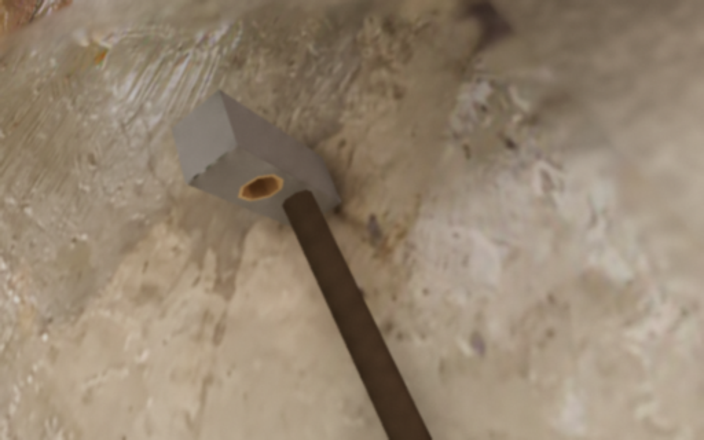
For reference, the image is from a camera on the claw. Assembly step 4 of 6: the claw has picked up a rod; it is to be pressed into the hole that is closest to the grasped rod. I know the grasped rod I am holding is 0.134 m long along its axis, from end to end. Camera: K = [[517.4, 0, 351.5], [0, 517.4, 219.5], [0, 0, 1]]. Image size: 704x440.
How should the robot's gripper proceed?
Swing the rod's rear end 5° left and 8° toward the camera, pivoting on its leading end. Move the rod 11.3 mm left and 5.9 mm away from the camera. Then push it straight in.
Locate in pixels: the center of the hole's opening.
(261, 188)
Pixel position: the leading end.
(296, 198)
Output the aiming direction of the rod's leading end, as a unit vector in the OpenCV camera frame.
[-0.43, -0.85, 0.31]
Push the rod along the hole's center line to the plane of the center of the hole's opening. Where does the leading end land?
(286, 170)
